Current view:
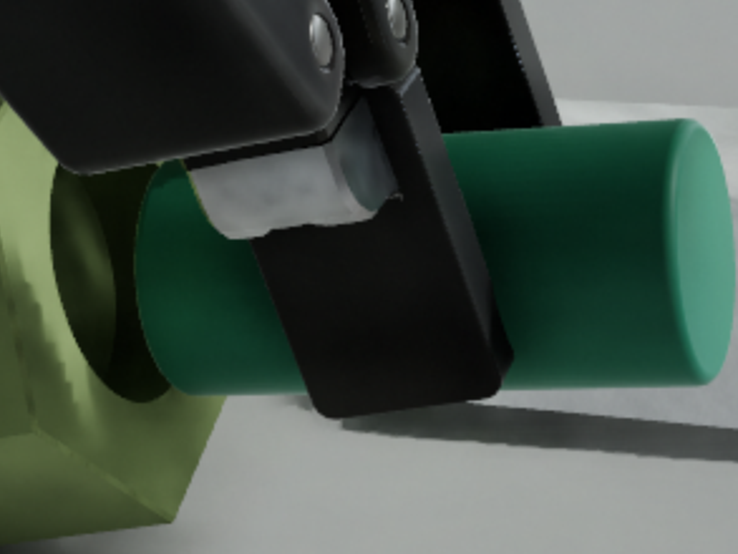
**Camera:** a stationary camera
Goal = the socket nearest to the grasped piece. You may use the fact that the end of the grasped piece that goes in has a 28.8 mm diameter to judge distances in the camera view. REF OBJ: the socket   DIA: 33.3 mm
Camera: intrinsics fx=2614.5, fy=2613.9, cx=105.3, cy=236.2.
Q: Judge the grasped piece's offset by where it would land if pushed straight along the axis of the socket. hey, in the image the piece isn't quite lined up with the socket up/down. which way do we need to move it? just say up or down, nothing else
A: up
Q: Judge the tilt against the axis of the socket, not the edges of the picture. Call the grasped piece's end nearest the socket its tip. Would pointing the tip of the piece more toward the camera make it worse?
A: Yes
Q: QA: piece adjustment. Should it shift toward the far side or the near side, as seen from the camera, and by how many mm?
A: Near side, 5.0 mm
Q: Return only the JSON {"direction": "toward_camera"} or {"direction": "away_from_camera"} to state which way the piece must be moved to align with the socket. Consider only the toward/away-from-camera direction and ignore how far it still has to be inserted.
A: {"direction": "toward_camera"}
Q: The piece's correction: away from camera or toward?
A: Toward the camera.
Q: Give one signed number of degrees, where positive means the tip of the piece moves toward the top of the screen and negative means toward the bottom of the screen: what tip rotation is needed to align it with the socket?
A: -7
